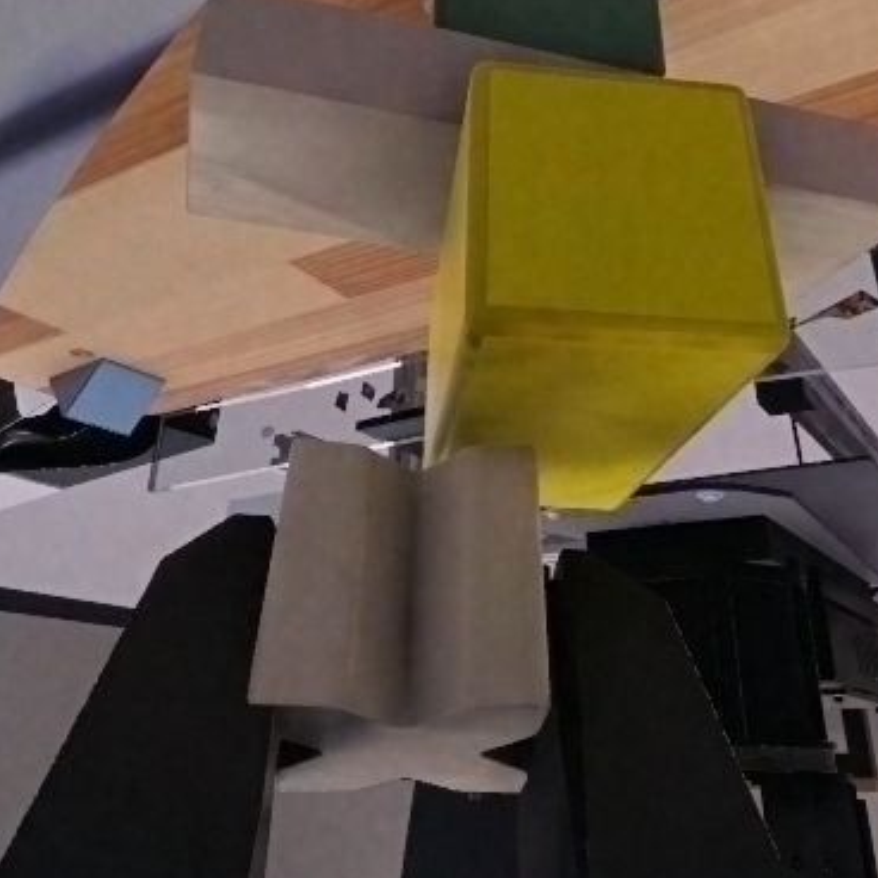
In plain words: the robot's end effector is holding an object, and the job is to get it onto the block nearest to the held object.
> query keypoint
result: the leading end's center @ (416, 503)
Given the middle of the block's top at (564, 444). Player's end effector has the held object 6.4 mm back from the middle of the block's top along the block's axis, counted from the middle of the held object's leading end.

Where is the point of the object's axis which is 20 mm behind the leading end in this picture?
(405, 700)
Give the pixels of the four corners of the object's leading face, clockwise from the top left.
(291, 437), (540, 443), (520, 557), (310, 553)
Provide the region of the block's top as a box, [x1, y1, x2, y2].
[420, 325, 798, 512]
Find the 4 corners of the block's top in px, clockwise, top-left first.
(466, 325), (798, 347), (620, 512), (420, 503)
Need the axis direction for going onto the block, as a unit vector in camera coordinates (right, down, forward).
[0.01, -0.86, 0.52]
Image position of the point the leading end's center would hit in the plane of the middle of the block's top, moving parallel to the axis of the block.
(419, 445)
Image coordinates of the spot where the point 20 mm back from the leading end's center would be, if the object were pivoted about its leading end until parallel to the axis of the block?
(405, 712)
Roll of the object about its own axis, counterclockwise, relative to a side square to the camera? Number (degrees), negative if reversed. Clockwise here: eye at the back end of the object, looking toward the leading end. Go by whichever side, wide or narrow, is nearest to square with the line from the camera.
1
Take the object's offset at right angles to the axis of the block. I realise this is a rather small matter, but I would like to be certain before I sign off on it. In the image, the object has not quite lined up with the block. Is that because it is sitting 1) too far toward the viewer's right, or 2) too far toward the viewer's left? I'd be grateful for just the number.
2
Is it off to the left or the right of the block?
left
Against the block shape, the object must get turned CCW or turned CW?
CW
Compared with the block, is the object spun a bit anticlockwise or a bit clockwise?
anticlockwise
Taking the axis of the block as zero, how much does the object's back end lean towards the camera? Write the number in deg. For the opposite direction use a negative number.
15
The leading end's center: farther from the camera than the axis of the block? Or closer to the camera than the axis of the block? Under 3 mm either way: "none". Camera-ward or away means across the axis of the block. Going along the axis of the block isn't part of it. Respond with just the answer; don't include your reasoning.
none
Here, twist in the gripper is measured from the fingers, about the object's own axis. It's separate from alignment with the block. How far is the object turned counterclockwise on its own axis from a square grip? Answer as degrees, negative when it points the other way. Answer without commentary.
5
